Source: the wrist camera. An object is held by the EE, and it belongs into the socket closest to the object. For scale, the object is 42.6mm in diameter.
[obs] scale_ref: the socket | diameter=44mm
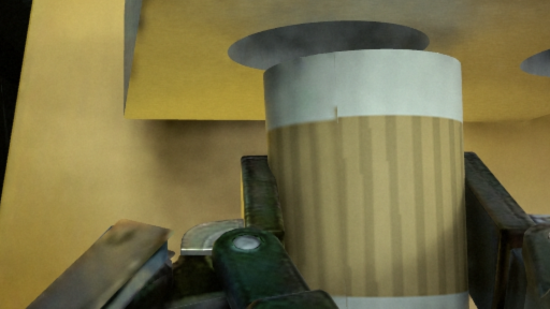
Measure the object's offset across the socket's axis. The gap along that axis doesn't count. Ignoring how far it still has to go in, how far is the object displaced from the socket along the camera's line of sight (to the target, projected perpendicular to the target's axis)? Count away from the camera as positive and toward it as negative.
+2 mm
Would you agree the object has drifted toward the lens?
No
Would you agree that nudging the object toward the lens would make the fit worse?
No
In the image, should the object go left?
Yes
